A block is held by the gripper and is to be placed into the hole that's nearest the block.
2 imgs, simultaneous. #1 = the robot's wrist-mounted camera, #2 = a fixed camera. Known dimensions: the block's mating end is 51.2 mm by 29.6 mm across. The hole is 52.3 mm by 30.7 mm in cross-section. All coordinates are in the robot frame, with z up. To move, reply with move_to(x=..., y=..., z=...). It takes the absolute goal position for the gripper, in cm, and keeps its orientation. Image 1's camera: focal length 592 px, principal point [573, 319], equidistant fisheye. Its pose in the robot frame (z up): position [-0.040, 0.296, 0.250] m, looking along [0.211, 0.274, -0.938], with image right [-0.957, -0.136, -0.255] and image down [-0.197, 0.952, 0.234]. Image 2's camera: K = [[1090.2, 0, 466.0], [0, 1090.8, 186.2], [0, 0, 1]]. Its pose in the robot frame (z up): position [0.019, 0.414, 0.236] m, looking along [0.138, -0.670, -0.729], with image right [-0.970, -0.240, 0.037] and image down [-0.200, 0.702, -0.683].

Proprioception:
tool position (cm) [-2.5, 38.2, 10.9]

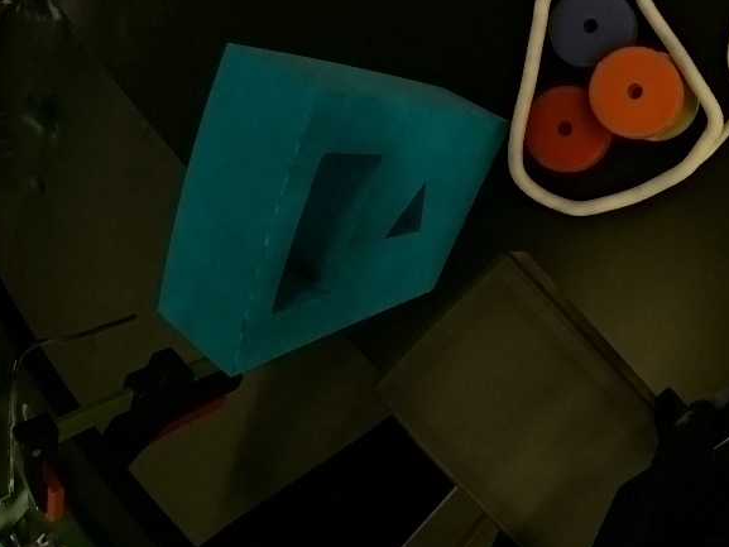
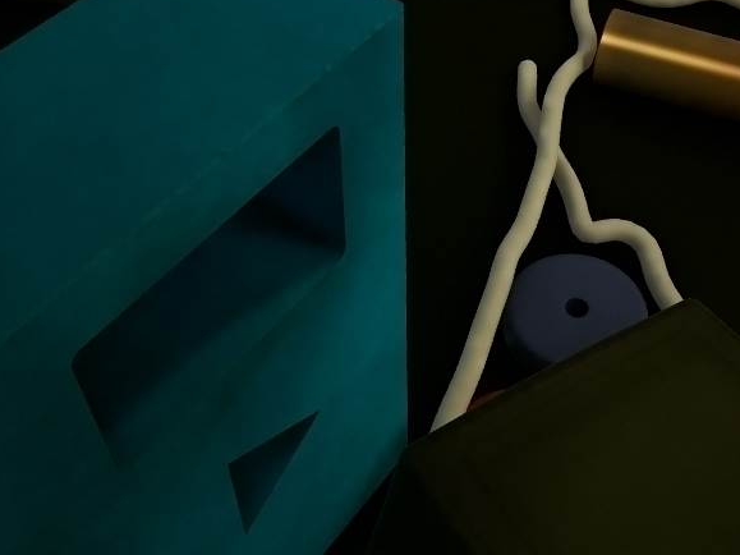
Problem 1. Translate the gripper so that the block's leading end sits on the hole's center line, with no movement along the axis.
move_to(x=-2.4, y=38.5, z=10.2)
